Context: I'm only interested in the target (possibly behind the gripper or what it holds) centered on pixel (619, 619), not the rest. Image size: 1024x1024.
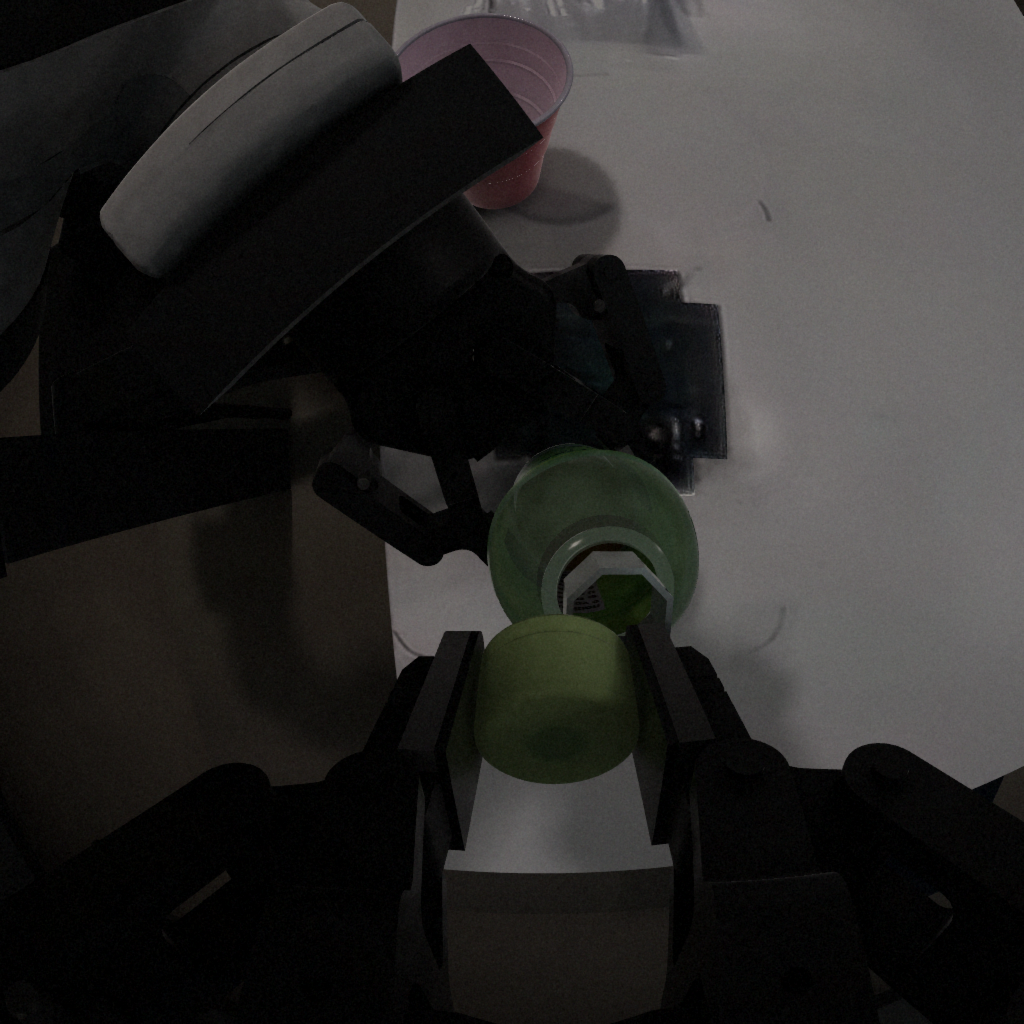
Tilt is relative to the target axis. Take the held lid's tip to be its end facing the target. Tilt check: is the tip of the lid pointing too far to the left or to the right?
right

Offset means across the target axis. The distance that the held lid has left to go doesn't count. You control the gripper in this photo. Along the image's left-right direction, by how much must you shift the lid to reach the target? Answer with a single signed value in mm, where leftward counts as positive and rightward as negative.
-14.7 mm

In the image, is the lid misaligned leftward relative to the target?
Yes

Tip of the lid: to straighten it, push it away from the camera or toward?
Away

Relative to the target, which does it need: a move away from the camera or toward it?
toward

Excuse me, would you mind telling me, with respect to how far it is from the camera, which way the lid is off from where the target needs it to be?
Too far from the camera

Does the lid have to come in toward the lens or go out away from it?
in
